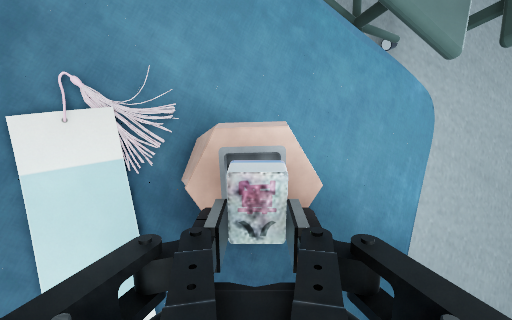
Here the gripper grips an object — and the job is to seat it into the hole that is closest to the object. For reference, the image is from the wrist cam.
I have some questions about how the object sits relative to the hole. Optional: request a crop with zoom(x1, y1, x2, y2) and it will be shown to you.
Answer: zoom(180, 90, 340, 250)
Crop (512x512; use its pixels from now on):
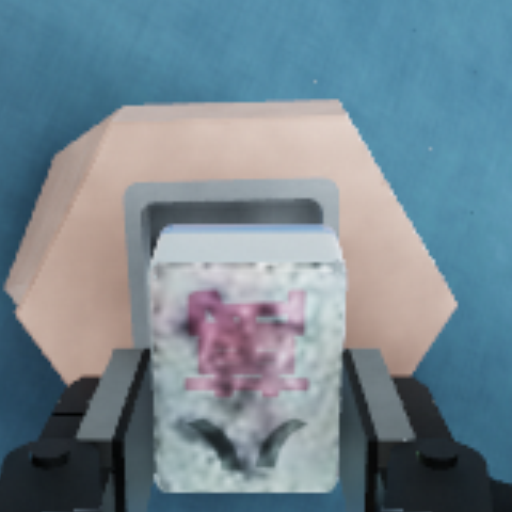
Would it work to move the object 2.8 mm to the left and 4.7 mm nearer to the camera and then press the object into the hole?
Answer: No. That move goes the wrong way. Shift the object 2.8 mm to the left and 4.7 mm further from the camera. Then slide it straight in.
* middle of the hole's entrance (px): (234, 310)
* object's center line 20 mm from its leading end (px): (247, 380)
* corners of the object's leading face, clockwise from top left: (159, 223), (336, 223), (329, 434), (165, 434)
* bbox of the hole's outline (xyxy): [139, 198, 323, 413]
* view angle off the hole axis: 22.4°
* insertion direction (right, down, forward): [0.02, -0.29, 0.96]
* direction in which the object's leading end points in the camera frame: [0.01, -0.28, 0.96]
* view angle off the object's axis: 23.4°
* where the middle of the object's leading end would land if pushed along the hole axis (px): (248, 290)
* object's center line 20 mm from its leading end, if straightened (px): (246, 380)
